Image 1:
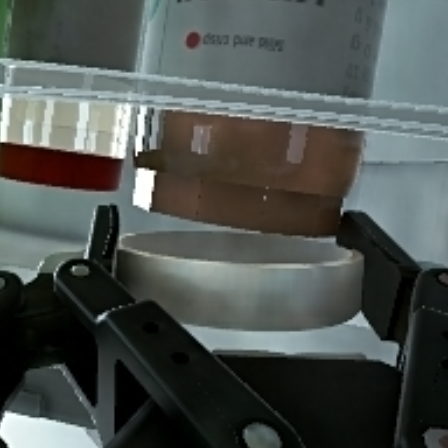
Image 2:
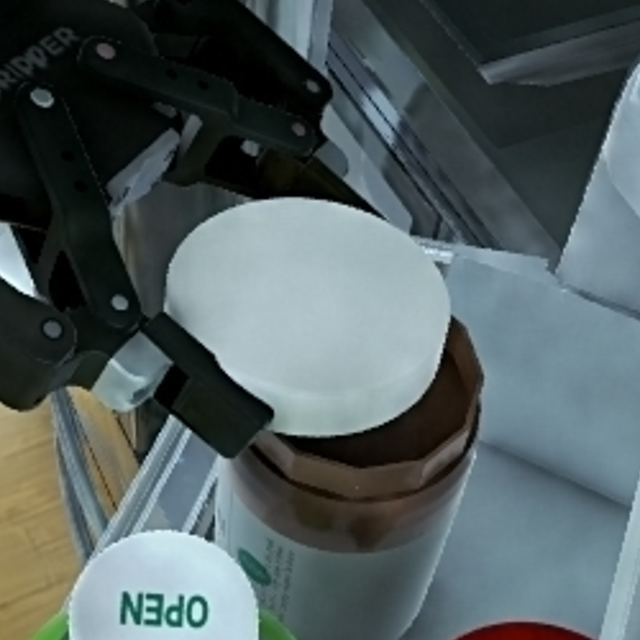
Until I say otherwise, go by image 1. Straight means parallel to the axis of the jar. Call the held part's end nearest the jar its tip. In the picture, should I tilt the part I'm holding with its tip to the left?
No
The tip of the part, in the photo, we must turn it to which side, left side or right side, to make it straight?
right
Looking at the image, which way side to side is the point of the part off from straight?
Left
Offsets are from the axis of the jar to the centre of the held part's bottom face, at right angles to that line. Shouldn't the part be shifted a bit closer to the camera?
No
